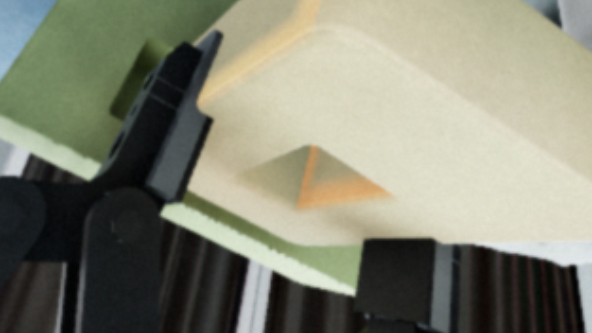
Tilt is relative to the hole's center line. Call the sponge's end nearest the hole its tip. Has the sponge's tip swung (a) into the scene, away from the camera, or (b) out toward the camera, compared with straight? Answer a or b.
b
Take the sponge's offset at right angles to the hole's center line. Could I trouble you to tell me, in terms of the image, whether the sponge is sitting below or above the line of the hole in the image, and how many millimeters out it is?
Below, 14 mm
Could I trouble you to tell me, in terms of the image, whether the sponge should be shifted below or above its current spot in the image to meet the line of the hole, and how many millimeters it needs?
Above, 14 mm
